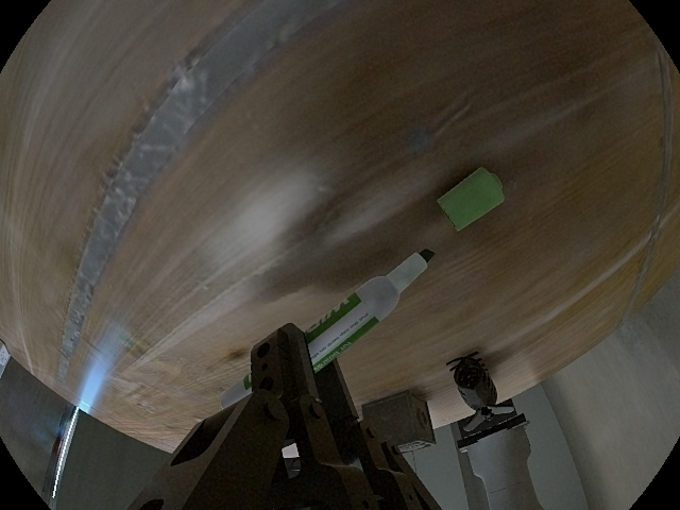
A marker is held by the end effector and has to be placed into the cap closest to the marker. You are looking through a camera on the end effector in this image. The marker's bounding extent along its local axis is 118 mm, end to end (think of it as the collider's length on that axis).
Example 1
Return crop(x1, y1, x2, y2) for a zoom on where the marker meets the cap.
crop(370, 180, 500, 310)
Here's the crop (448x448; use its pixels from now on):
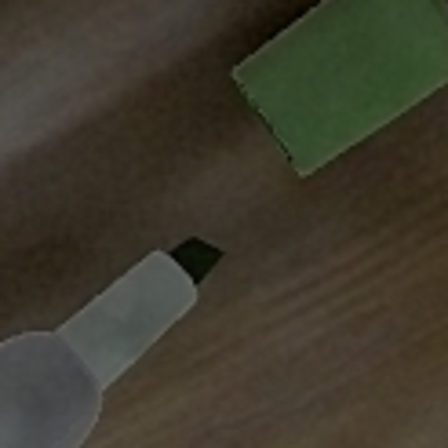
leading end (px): (219, 243)
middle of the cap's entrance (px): (267, 124)
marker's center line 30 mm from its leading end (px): (36, 405)
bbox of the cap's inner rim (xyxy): [235, 78, 297, 170]
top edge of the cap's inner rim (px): (235, 78)
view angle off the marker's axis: 74°
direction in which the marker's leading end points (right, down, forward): [0.77, -0.64, 0.00]
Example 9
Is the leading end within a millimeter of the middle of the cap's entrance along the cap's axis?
no
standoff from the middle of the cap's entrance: 13 mm
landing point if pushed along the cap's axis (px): (307, 184)
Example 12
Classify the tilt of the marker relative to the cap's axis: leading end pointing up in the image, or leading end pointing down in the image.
up
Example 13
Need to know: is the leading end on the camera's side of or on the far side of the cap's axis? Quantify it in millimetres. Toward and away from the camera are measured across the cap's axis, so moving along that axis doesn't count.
Unclear from this view: somewhere between 21 mm to the camera's side and 8 mm to the far side. I'd look again from closer, or from another side.
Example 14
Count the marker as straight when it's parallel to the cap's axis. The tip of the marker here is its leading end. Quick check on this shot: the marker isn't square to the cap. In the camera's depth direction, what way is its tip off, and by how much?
Away from the camera, 20°
